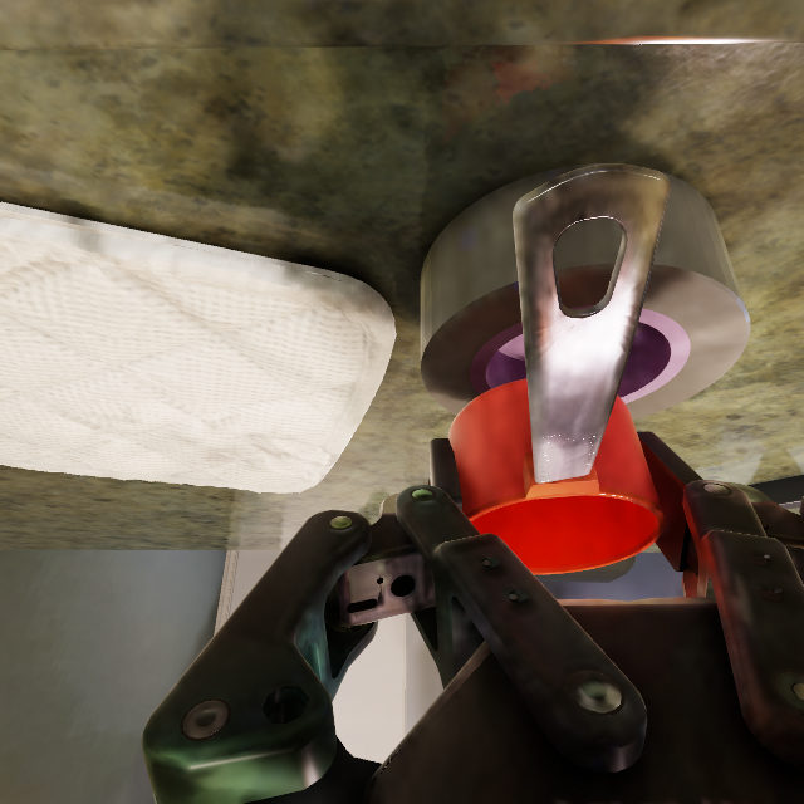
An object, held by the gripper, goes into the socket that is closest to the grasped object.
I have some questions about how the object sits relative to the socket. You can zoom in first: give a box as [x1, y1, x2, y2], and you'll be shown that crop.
[270, 230, 760, 720]
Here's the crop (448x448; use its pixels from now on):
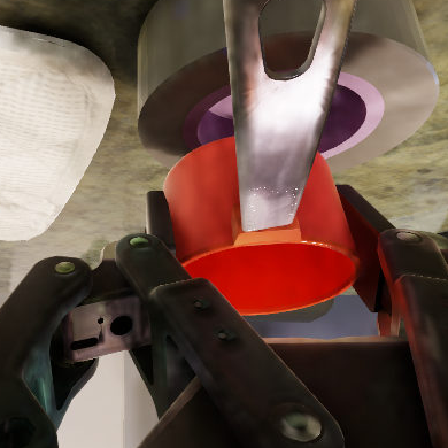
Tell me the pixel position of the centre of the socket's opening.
(278, 127)
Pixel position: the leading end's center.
(242, 177)
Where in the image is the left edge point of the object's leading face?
(167, 189)
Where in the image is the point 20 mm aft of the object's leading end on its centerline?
(252, 234)
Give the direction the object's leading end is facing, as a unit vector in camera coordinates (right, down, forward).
[0.00, -0.81, 0.59]
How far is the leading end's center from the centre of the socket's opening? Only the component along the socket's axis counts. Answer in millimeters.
16.8 mm
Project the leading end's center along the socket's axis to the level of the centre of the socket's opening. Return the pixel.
(237, 132)
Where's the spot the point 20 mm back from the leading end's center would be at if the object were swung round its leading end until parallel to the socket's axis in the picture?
(249, 237)
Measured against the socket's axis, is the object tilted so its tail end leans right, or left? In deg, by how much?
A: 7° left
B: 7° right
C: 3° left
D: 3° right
D
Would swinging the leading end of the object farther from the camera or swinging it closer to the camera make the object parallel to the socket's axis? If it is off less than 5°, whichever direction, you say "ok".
Closer
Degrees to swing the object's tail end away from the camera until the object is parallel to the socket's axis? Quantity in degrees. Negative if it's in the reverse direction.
8
